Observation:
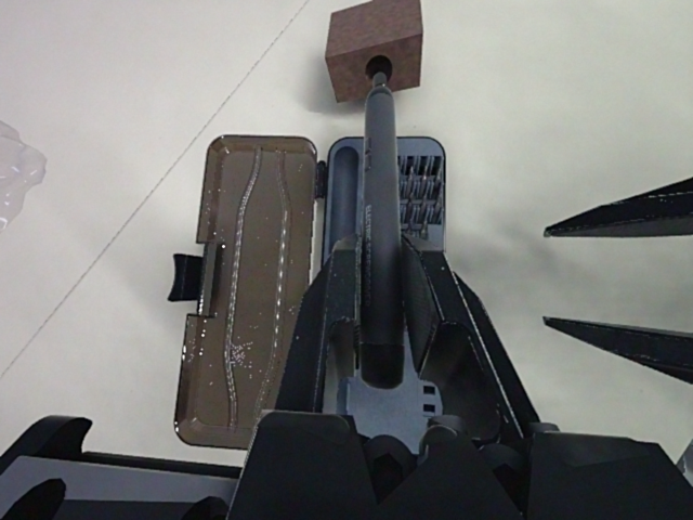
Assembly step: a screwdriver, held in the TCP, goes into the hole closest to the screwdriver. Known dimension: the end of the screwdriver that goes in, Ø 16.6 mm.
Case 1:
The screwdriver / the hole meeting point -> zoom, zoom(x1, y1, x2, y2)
zoom(290, 0, 470, 180)
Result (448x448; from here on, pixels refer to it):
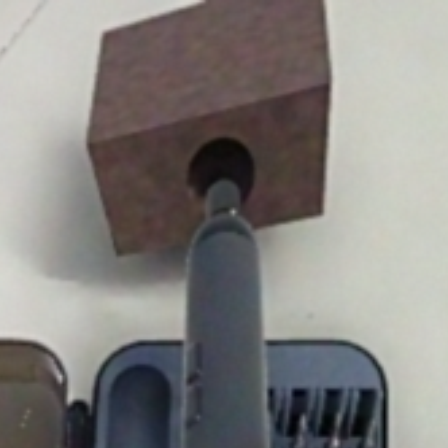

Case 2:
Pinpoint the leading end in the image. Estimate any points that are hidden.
(222, 196)

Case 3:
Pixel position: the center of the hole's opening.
(220, 179)

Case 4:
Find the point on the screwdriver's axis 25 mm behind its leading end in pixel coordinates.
(223, 272)

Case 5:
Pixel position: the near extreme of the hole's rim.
(221, 137)

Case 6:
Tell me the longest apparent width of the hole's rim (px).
80

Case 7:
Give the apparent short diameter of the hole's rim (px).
68

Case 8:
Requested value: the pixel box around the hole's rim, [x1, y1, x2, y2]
[186, 137, 255, 216]

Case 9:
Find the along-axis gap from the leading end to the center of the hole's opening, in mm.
18

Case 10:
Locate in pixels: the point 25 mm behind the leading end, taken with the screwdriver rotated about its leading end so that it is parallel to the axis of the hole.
(221, 272)

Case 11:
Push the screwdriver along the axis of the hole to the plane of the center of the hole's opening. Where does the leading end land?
(223, 148)

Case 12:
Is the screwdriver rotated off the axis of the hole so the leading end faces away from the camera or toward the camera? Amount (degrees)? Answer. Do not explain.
0°

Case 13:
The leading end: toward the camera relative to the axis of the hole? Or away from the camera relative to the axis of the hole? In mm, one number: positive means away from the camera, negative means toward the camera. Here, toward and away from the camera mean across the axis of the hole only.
-7

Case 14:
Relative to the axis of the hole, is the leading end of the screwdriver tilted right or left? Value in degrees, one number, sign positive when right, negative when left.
-1
